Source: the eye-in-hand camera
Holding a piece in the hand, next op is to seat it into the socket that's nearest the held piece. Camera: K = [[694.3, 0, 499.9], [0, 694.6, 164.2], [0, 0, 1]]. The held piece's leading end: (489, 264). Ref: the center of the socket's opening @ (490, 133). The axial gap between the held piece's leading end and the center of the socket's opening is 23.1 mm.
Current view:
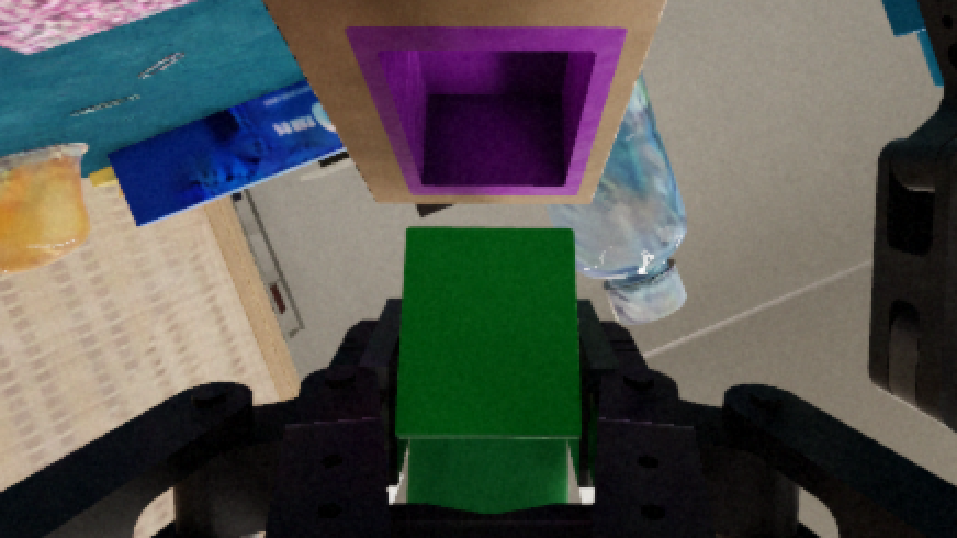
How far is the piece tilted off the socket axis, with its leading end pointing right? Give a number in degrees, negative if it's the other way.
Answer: 0

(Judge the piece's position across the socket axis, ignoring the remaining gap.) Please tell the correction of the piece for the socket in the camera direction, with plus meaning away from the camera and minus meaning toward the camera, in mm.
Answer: -20 mm

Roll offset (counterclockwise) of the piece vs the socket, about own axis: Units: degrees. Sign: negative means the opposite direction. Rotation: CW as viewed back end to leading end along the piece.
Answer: -2

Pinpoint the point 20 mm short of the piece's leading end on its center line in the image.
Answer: (488, 357)

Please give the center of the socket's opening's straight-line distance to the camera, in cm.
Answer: 14.4 cm

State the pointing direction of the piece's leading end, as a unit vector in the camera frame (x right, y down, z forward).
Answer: [0.00, -0.93, 0.36]

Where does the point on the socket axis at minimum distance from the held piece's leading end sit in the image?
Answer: (489, 241)

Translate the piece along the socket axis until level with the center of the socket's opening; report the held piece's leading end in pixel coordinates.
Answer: (490, 168)

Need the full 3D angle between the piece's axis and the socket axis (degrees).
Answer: 0
